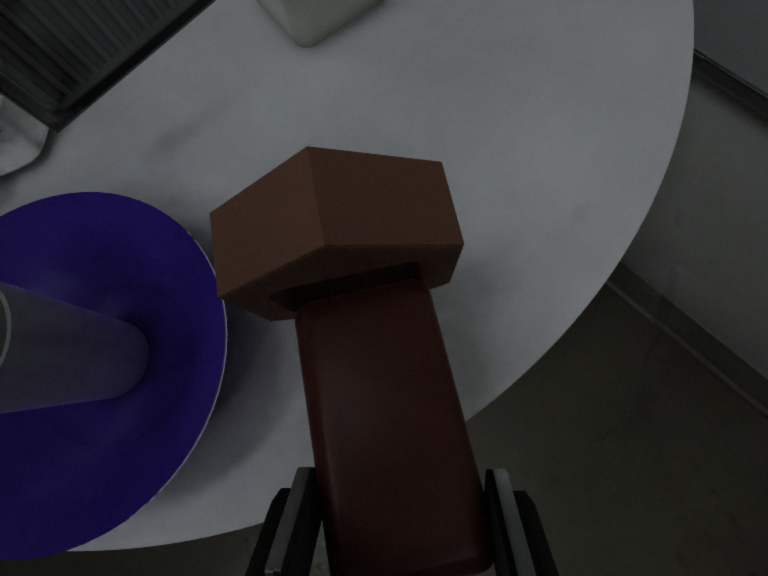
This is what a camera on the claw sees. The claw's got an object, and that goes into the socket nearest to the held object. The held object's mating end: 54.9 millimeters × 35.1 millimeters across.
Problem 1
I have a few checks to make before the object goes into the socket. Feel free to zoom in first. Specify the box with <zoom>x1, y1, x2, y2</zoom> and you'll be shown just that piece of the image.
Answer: <zoom>190, 156, 610, 576</zoom>
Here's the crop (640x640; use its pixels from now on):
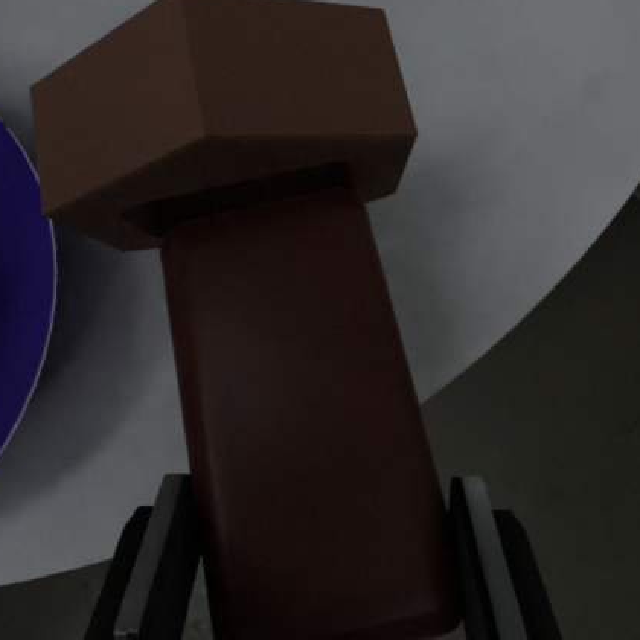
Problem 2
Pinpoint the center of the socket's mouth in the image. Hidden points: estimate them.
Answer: (246, 203)
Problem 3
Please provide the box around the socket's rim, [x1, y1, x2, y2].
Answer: [108, 156, 358, 240]
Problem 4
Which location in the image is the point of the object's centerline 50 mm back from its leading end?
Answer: (301, 403)
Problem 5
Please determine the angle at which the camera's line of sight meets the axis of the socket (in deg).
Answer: 74.7°
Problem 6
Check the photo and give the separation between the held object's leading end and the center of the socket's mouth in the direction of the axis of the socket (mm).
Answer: 3.0 mm
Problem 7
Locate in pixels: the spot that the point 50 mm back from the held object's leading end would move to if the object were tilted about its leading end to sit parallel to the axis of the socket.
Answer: (300, 402)
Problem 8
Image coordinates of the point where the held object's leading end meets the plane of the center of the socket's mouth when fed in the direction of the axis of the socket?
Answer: (262, 206)
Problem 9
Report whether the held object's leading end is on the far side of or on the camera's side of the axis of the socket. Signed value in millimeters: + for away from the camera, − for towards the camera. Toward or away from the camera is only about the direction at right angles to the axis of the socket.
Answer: +5.9
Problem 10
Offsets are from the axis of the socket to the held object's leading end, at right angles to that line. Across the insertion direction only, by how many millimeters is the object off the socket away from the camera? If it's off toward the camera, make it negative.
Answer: +5.9 mm
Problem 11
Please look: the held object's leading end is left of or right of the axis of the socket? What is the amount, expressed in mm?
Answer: Right, 4.1 mm
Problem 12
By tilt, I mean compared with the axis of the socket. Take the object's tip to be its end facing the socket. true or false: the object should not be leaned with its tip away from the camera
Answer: true
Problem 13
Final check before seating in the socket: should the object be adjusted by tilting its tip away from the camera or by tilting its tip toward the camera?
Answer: It should be adjusted by tilting its tip 3.4° toward the camera.
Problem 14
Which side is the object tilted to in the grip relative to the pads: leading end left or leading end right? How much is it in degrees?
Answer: Left, 12.5°
